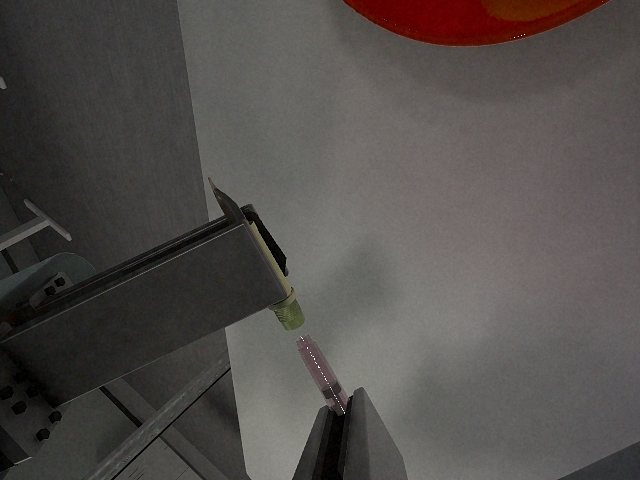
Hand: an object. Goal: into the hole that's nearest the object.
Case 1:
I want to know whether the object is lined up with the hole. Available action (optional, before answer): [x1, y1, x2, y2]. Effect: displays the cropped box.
[250, 300, 360, 410]
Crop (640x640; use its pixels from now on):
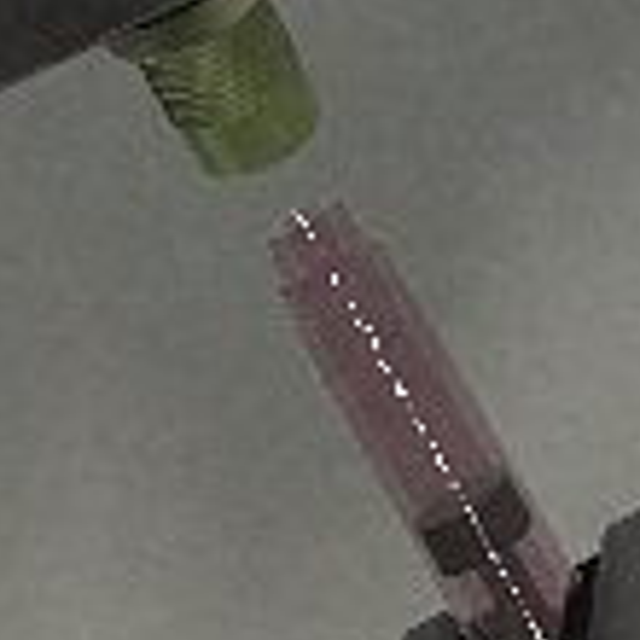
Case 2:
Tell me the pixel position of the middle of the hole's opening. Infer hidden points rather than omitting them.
(263, 138)
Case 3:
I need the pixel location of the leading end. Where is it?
(300, 216)
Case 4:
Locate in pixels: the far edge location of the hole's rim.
(250, 115)
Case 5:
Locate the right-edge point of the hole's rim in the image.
(313, 109)
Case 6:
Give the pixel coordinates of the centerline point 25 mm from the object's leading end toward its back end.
(503, 573)
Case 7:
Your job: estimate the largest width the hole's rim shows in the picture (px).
116 px
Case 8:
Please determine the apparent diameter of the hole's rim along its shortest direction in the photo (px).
52 px
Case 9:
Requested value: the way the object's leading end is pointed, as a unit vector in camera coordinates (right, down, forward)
[-0.50, -0.87, 0.01]
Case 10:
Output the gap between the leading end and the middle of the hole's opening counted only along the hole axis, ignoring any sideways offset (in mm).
3.1 mm
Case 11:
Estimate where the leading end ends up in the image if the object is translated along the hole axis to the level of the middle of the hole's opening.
(278, 176)
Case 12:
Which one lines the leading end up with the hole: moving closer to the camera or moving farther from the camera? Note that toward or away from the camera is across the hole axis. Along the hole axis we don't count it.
farther
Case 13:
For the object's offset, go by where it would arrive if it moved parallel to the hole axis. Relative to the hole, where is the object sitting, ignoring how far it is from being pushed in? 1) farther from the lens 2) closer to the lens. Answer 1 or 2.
2
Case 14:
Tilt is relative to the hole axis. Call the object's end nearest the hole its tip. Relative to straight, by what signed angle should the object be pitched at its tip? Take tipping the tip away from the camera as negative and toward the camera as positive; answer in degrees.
+20°
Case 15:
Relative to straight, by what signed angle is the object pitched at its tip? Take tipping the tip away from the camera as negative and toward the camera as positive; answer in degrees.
-20°
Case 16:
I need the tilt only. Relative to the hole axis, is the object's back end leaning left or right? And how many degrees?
right, 1°
